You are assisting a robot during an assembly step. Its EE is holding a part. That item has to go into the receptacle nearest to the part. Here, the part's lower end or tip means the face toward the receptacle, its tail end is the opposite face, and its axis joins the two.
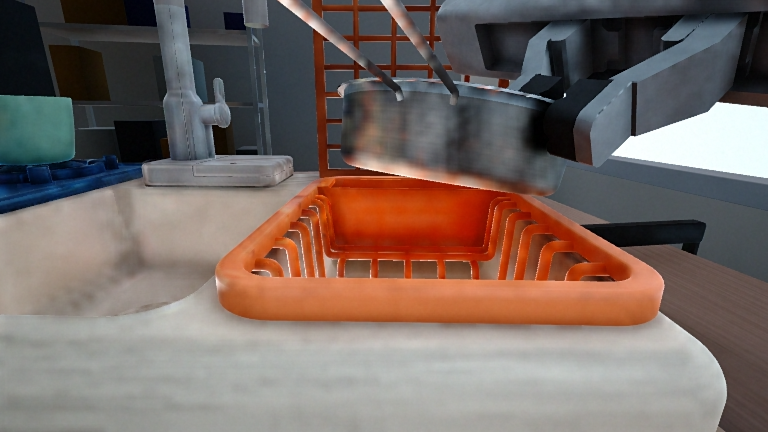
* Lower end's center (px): (442, 179)
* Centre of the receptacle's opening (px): (416, 206)
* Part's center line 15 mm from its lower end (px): (449, 143)
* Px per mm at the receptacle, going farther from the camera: 0.6
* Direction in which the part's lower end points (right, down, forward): [-0.15, 0.98, 0.16]
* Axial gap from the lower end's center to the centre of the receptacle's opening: 14.0 mm
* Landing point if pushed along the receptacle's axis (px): (441, 210)
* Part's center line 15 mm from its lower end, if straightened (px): (444, 143)
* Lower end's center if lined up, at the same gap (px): (417, 175)

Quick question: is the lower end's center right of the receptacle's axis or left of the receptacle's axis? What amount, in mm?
11.1 mm right

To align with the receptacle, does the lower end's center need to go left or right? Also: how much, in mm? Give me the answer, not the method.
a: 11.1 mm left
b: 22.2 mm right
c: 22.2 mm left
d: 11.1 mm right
a

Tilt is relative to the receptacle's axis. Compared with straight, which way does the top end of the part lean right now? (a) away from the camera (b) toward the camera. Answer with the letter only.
a

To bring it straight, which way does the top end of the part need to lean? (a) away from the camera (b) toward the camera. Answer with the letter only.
b

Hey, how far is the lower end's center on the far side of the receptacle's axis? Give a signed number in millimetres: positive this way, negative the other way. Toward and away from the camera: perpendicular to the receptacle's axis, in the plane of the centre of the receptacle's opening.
-6.2

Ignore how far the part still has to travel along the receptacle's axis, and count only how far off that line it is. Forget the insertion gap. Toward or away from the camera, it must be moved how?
Away from the camera

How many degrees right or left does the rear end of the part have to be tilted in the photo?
7° left.

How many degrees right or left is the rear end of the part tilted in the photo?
7° right.
